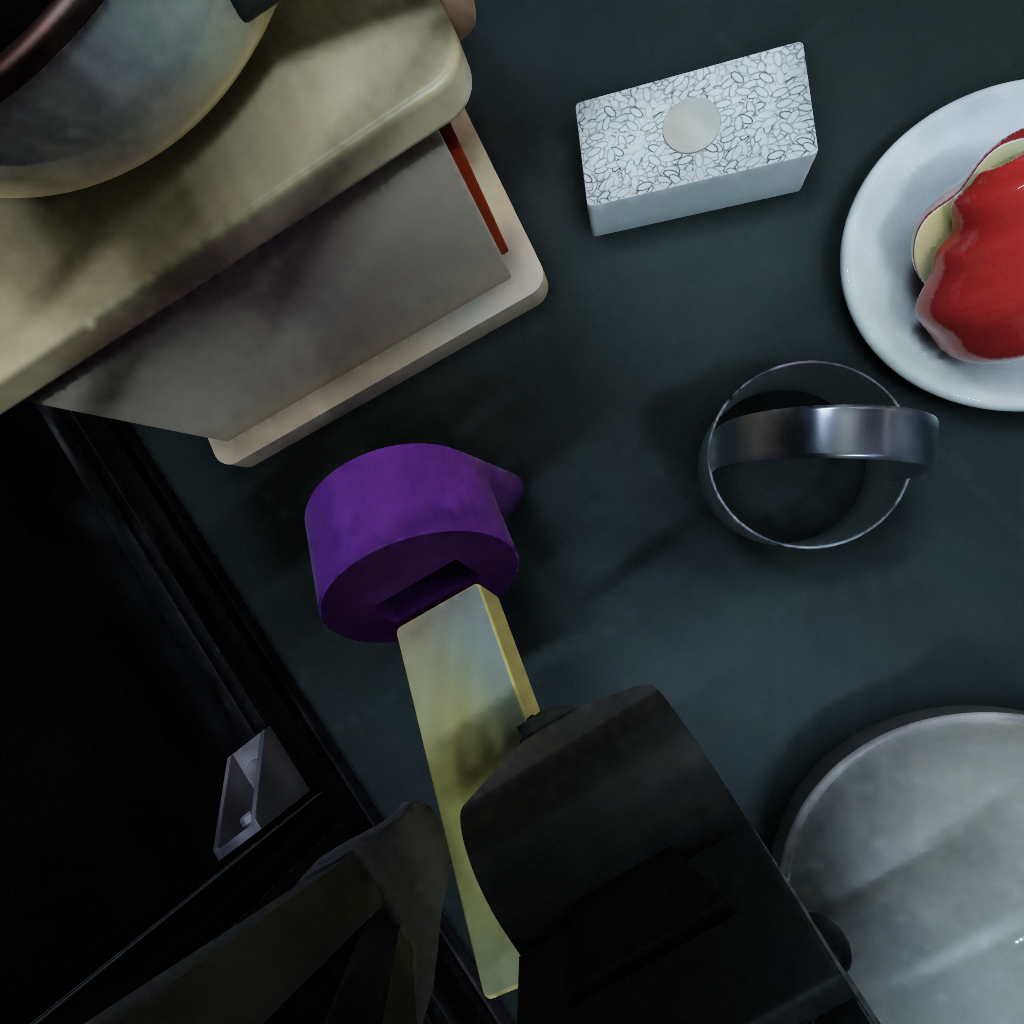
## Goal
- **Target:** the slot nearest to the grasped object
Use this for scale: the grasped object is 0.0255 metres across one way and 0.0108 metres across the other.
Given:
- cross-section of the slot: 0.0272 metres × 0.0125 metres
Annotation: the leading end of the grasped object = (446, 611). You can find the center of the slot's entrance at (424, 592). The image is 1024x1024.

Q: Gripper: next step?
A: Shift the grasped object 4 mm left and 3 mm towards the camera. Then push it straight in.
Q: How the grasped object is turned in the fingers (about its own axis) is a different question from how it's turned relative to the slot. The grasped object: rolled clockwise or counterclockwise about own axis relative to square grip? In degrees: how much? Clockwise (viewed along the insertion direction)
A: 5° counterclockwise
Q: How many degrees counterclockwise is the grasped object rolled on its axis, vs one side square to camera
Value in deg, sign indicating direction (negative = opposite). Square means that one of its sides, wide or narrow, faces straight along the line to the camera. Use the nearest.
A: 24
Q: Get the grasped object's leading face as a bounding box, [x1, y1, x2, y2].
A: [394, 580, 497, 638]
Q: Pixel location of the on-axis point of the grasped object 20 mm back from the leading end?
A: (468, 683)
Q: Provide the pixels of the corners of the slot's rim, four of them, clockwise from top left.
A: (367, 610), (456, 558), (479, 575), (395, 623)
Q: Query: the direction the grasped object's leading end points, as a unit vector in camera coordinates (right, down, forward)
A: [-0.33, -0.76, 0.56]
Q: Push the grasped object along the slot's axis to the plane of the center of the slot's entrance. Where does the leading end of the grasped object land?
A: (441, 593)
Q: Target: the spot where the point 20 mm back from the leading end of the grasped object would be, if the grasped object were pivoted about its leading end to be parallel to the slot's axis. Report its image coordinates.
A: (468, 683)
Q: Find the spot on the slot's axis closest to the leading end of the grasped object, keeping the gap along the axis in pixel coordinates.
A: (429, 610)
